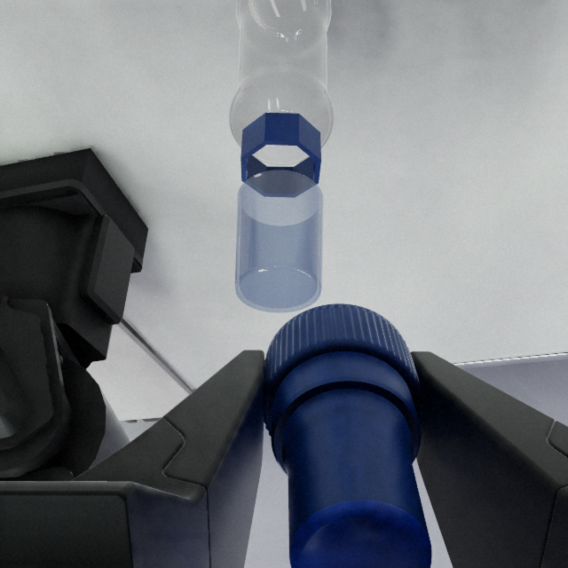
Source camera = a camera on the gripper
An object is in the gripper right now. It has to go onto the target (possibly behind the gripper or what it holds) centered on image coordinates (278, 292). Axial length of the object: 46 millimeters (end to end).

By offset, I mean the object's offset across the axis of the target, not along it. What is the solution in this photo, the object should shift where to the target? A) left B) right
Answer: A

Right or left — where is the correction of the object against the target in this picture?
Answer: Left

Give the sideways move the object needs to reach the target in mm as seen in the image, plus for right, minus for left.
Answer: -12 mm

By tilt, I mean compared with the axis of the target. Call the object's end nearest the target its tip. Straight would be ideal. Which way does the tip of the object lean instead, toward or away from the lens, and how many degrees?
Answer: Away from the lens, 33°

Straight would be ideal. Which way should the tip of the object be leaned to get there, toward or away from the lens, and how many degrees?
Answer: Toward the lens, 33°

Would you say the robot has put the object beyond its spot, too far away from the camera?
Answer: No
